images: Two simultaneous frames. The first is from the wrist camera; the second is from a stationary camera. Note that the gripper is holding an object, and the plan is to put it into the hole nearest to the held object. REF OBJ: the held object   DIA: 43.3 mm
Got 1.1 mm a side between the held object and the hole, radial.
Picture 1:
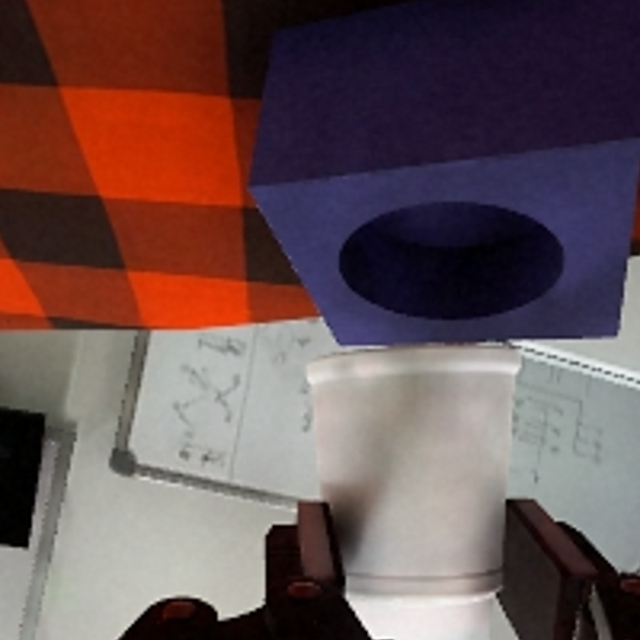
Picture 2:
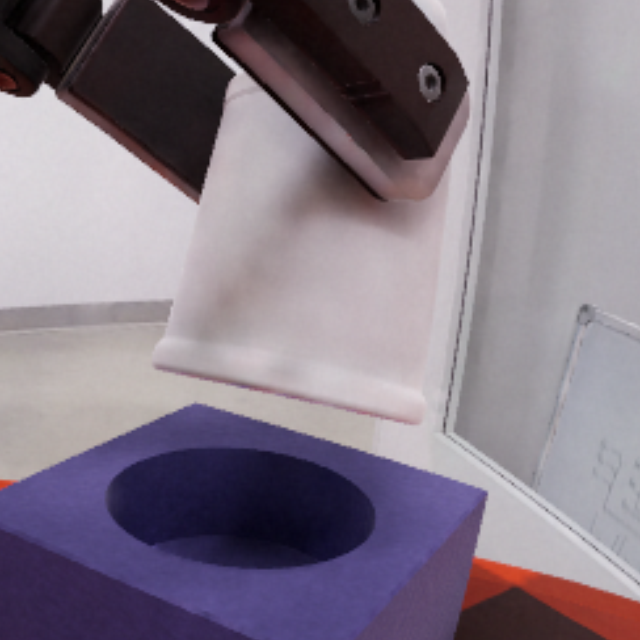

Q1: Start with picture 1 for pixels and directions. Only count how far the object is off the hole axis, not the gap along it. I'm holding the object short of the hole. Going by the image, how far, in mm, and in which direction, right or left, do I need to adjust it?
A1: 6 mm, right

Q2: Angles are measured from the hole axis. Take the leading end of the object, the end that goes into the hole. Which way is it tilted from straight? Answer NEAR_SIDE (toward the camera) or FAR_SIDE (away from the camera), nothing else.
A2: NEAR_SIDE

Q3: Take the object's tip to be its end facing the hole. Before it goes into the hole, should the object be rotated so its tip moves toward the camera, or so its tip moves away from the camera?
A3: It should be rotated so its tip moves away from the camera.

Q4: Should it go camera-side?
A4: Yes.

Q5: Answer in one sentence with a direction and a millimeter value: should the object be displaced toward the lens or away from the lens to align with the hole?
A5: It should be displaced 2 mm toward the lens.

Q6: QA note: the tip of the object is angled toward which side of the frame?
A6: Left

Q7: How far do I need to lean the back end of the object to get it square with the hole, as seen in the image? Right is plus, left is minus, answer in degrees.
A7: -7°
